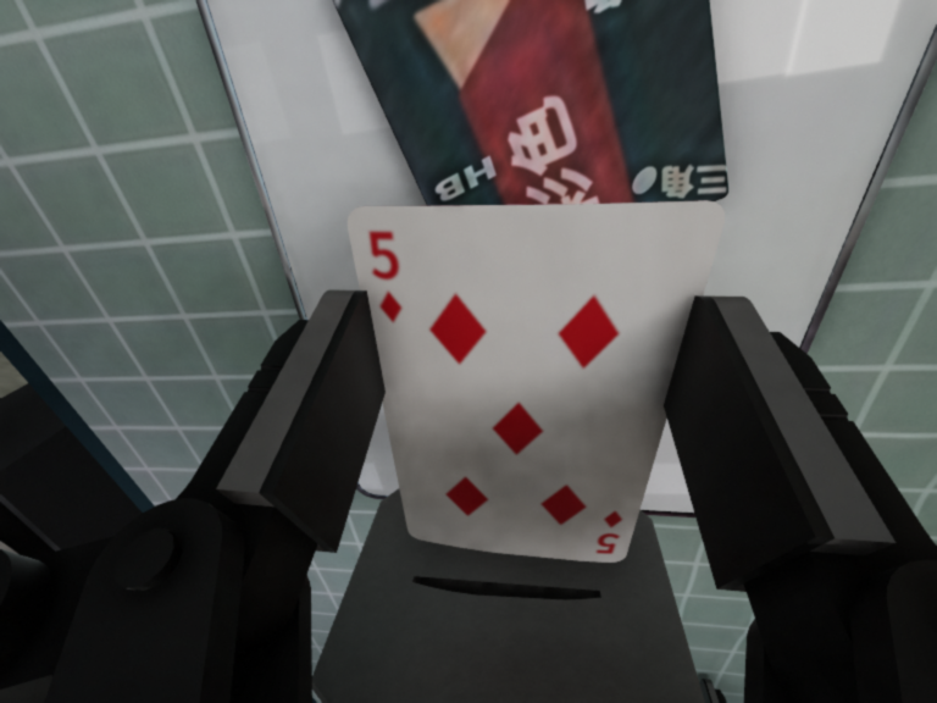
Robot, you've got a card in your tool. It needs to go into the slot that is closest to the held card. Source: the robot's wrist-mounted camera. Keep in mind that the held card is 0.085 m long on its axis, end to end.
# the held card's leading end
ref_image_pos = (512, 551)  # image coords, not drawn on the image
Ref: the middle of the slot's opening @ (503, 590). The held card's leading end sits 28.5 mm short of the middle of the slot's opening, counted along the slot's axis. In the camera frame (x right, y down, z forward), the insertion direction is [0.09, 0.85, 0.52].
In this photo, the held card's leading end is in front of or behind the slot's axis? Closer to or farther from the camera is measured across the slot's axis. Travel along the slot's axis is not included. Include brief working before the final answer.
Leading end at (512, 551), slot at (503, 590)
Gap along the axis ≈ 28.5 mm
Pushed straight in, it lands at (515, 608)
Its miss has a component of 18.3 px toward the viewer
Scale that way ≈ 3.54 px/mm
Offset = 18.3 / 3.54 = 5.2 mm
Final answer: in front

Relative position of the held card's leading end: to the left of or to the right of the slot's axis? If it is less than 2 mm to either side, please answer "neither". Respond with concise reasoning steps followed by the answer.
Leading end at (512, 551), slot at (503, 590)
Gap along the axis ≈ 28.5 mm
Pushed straight in, it lands at (515, 608)
Its miss has a component of 10.7 px to the right
Scale that way ≈ 3.32 px/mm
Offset = 10.7 / 3.32 = 3.2 mm
Final answer: right

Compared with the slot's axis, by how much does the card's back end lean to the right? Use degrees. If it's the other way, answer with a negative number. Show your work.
Leading end at (512, 551)
50 mm back along its center line: (519, 398)
If it were straight, that would be at (504, 399)
The difference has a component of 15.1 px to the right
At about 5.26 px/mm, that's 15.1 / 5.26 = 2.9 mm
Its back end leans asin(2.9 / 50) = 3° that way, so its leading end points to the left
Final answer: 3

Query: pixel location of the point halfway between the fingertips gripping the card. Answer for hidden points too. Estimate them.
(521, 343)
